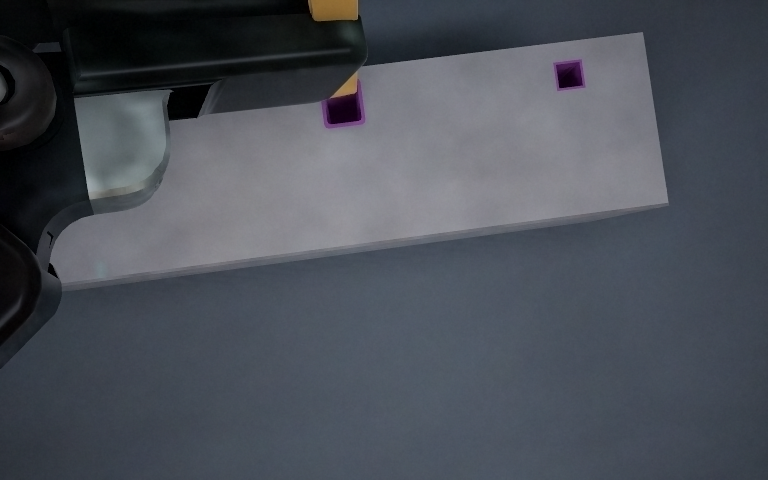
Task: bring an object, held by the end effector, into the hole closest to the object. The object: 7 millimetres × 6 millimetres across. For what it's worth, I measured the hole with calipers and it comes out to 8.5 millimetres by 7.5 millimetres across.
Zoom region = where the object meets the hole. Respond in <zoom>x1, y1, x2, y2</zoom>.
<zoom>270, 20, 400, 150</zoom>
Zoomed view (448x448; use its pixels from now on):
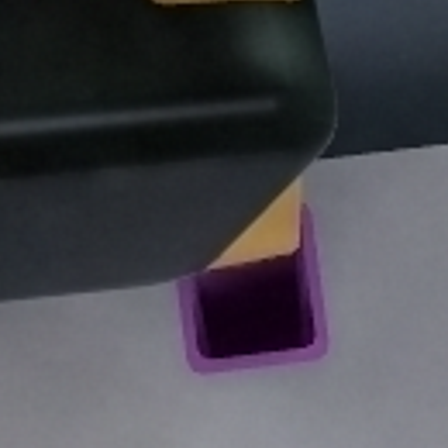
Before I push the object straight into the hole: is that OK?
No. Roll the object 4.6° clockwise, as seen from its tail end. Then push it straight in.
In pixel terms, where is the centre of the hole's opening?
(249, 287)
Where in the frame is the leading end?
(234, 199)
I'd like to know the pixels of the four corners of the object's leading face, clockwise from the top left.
(167, 147), (275, 126), (302, 250), (193, 272)
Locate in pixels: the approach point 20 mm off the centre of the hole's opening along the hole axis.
(239, 197)
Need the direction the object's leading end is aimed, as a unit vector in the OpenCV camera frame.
[-0.04, 0.04, 1.00]
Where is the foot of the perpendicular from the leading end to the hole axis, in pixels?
(239, 199)
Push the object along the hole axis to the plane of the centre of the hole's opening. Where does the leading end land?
(245, 287)
